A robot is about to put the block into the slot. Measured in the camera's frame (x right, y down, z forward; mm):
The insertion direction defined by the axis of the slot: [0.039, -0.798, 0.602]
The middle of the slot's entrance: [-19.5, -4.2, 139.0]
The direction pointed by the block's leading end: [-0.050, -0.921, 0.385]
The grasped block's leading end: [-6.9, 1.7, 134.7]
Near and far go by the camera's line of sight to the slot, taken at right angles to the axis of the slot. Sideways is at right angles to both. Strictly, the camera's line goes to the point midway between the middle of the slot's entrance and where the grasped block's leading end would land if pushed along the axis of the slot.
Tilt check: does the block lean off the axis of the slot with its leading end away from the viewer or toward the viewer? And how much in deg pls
toward, 13 degrees
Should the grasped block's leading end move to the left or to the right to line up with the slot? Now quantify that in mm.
left, 12.7 mm
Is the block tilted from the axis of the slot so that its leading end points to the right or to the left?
left
